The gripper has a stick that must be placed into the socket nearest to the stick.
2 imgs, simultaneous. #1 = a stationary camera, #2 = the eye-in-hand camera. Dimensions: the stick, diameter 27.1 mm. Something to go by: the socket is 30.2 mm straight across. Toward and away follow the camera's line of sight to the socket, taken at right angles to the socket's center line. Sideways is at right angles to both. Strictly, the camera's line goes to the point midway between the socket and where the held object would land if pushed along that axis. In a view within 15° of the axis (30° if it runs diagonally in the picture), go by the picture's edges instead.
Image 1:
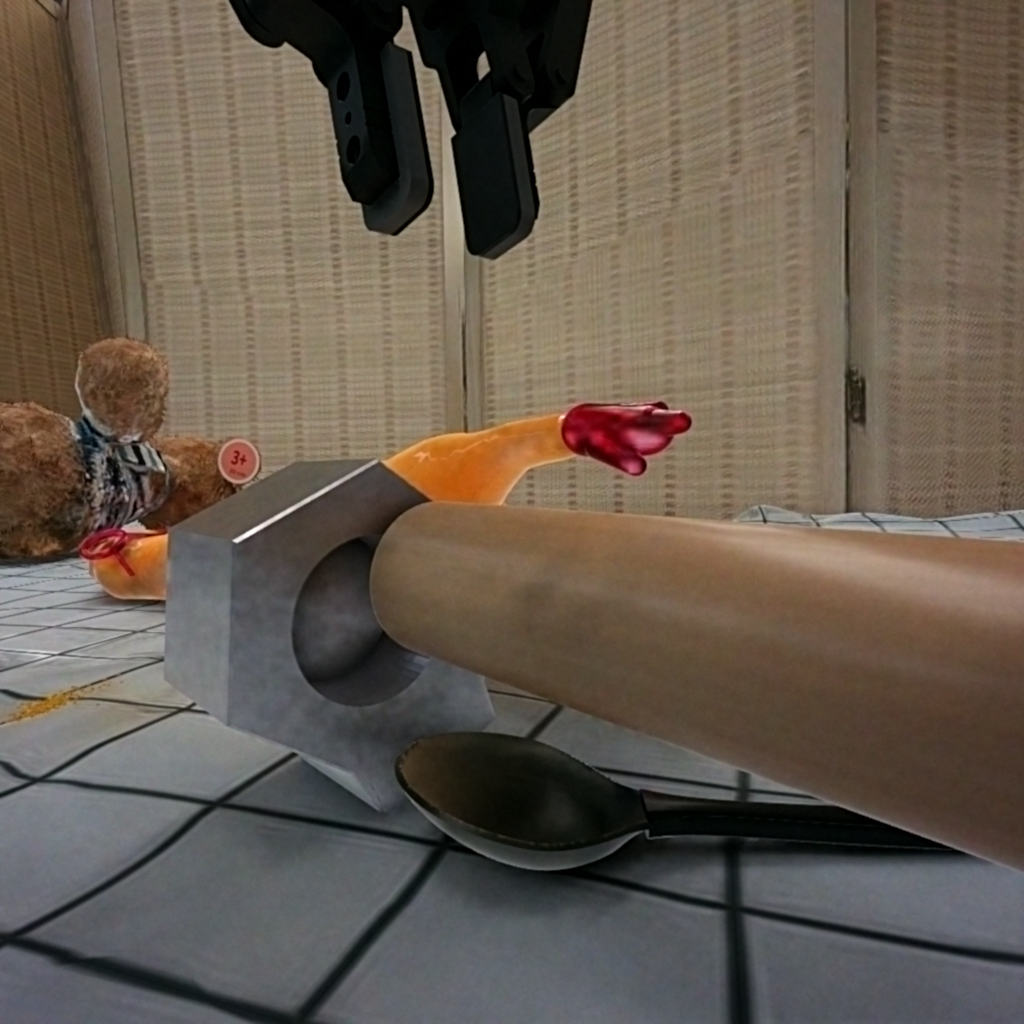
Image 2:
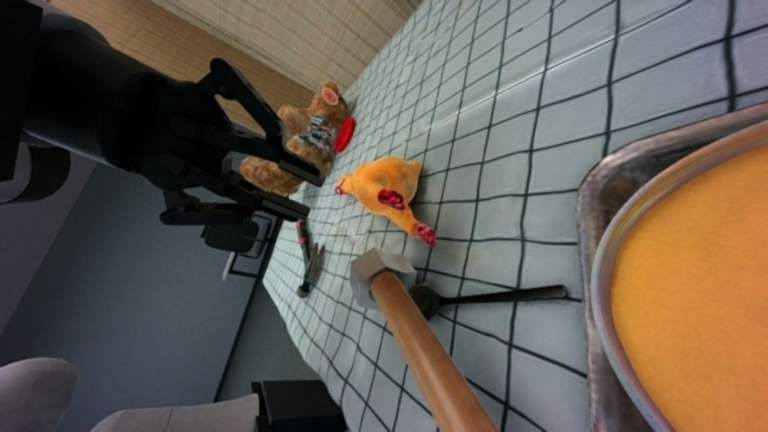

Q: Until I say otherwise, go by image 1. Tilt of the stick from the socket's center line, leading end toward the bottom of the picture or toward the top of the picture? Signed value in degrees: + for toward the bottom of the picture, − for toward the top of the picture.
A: -1

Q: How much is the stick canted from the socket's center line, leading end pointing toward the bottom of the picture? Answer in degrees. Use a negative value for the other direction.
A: -1

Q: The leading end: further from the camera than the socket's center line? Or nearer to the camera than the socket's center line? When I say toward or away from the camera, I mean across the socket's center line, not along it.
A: further

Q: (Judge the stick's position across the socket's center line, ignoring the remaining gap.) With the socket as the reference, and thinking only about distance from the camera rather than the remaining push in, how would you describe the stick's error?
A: Further from the camera than the target
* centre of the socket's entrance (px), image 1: [373, 620]
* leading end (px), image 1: [432, 575]
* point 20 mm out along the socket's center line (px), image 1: [440, 639]
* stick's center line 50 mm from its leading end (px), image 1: [661, 624]
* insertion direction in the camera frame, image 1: [-0.67, -0.04, 0.74]
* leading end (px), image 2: [384, 283]
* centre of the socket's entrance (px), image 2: [383, 290]
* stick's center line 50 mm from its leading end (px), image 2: [408, 325]
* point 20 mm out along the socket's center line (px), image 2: [391, 304]
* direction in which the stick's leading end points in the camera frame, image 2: [-0.37, -0.41, 0.83]
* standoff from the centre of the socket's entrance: 4 mm
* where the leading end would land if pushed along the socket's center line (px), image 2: [382, 280]
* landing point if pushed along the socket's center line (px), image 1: [419, 573]

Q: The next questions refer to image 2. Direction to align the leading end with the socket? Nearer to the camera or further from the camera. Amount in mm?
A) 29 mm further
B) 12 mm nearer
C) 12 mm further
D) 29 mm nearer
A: C
